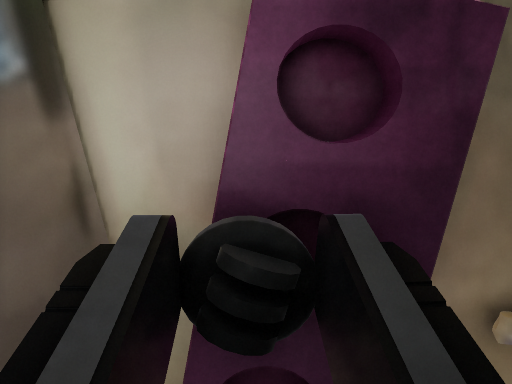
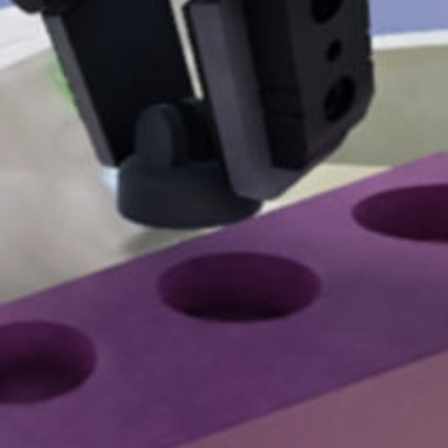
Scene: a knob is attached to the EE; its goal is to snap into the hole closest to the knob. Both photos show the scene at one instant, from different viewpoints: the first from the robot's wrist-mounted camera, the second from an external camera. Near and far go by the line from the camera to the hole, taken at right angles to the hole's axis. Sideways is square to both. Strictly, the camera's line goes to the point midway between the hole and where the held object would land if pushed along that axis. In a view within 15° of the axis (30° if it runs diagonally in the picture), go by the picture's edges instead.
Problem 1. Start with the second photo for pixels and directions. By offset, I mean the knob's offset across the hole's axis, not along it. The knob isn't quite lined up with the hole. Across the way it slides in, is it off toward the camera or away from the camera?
away
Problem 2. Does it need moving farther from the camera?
No.
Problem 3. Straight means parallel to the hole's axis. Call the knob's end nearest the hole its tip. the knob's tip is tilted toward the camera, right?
yes
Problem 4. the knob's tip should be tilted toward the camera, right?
no
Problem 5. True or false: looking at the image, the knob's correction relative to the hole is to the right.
True
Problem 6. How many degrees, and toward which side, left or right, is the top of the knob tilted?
4 degrees, right
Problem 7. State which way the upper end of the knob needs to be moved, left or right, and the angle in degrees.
Left, 4 degrees
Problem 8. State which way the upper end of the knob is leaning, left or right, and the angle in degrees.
Right, 4 degrees
